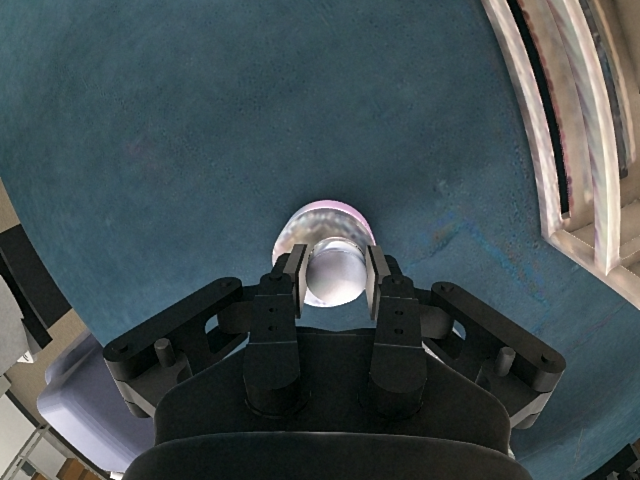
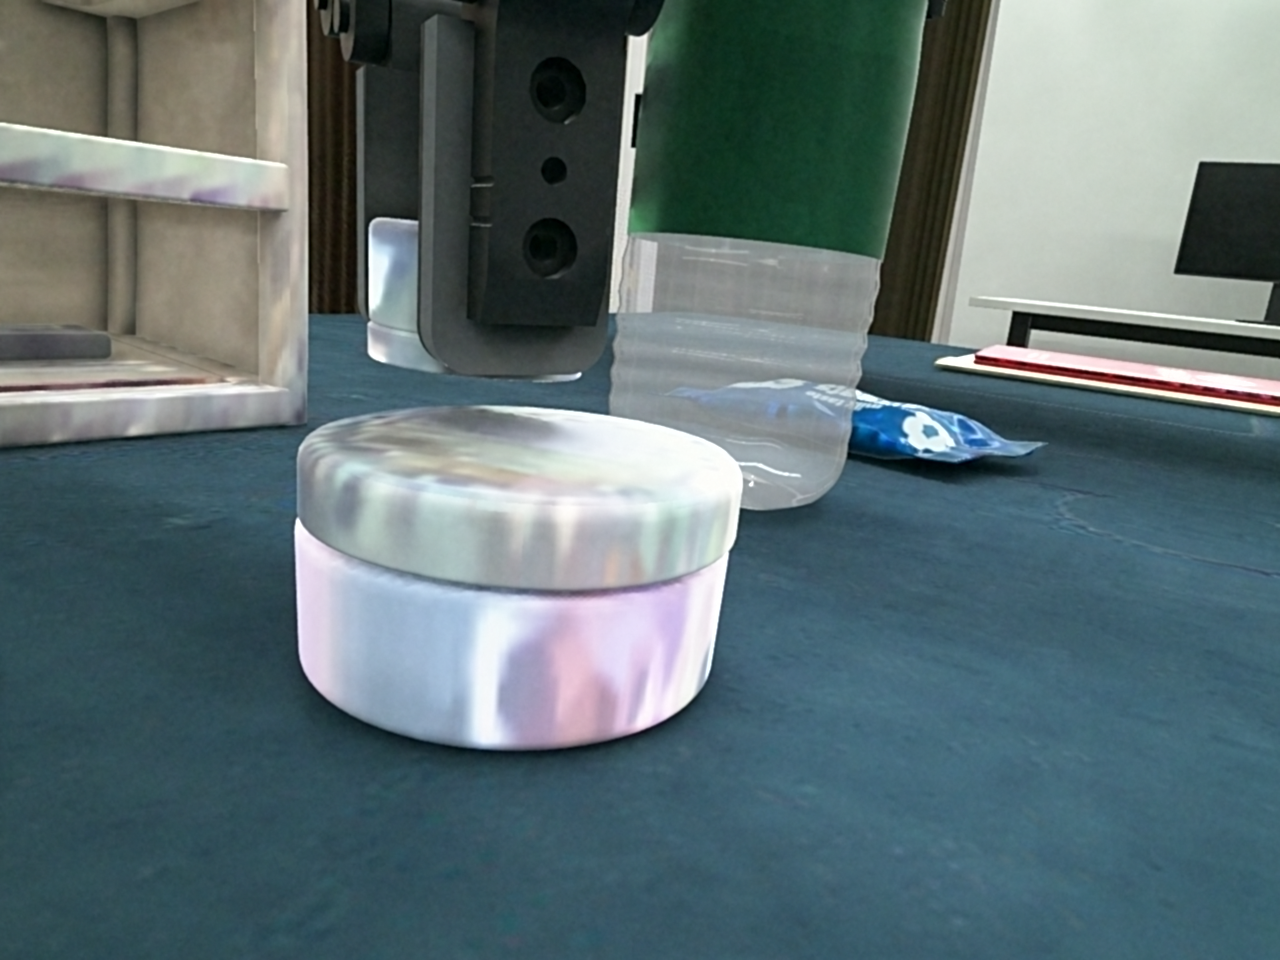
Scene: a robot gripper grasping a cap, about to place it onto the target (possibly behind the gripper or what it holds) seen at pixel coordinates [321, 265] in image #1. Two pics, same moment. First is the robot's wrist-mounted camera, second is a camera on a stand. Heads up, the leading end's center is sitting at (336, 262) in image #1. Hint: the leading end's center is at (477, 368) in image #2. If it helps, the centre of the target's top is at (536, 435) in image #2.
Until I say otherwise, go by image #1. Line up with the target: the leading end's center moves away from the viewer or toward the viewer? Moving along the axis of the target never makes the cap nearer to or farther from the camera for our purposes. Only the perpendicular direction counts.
Away

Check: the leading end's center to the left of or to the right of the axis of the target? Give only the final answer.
Right

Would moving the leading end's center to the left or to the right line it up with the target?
Left
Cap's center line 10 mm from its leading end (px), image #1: (336, 270)
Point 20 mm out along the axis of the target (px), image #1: (319, 282)
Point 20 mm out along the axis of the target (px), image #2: (546, 288)
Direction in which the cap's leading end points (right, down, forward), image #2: [-0.09, 0.96, 0.25]
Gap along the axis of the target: 7.8 mm
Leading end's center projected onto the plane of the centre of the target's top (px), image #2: (474, 422)
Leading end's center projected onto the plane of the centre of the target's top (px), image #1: (337, 256)

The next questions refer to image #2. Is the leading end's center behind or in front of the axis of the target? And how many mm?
5.8 mm behind
